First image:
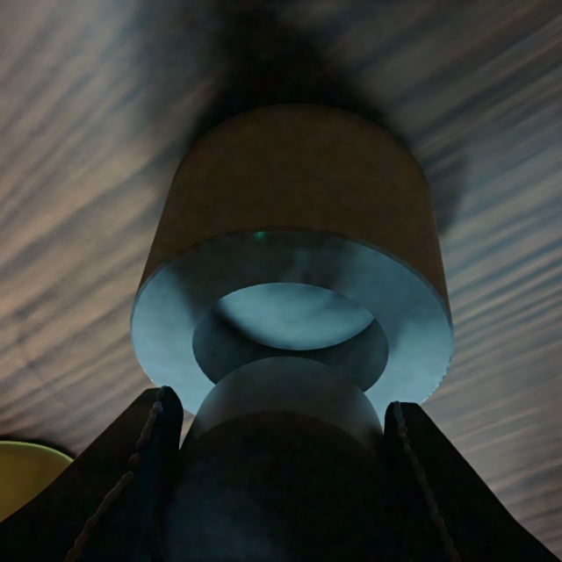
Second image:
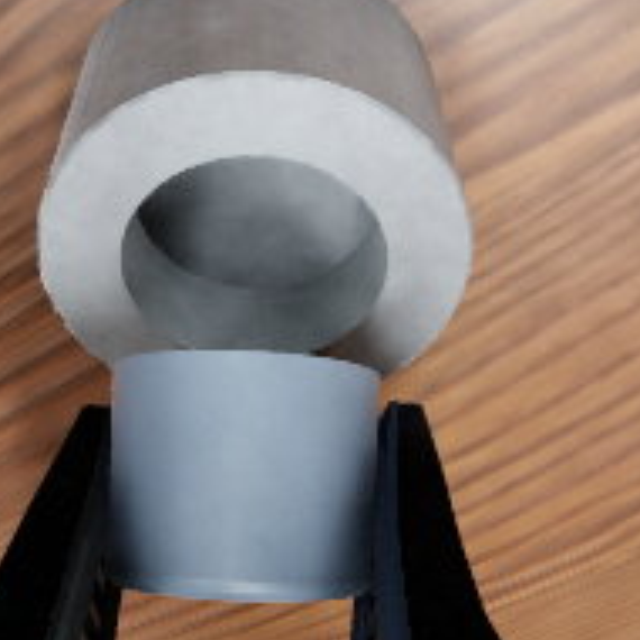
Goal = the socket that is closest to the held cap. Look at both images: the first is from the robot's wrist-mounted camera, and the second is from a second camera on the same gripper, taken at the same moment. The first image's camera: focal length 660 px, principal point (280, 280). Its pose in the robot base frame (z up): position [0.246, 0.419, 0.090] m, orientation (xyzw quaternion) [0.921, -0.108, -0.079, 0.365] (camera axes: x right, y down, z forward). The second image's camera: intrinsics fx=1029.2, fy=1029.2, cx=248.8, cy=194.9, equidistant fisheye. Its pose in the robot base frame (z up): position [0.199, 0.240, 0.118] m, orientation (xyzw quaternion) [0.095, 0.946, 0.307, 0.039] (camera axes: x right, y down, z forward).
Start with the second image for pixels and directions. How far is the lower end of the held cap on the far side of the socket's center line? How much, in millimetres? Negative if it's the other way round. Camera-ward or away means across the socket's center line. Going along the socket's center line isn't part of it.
-0.3

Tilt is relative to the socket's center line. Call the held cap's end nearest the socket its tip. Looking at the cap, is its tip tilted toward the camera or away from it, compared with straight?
toward
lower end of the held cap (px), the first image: (286, 450)
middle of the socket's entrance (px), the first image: (289, 353)
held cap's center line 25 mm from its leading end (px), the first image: (277, 530)
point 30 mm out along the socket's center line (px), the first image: (278, 502)
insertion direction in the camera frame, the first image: [0.07, -0.69, 0.72]
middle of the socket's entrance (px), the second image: (254, 267)
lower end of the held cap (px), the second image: (246, 374)
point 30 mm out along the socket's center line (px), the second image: (251, 434)
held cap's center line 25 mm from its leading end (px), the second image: (237, 580)
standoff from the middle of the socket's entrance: 20.6 mm
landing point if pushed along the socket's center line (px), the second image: (248, 265)
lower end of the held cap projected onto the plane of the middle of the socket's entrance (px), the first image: (293, 354)
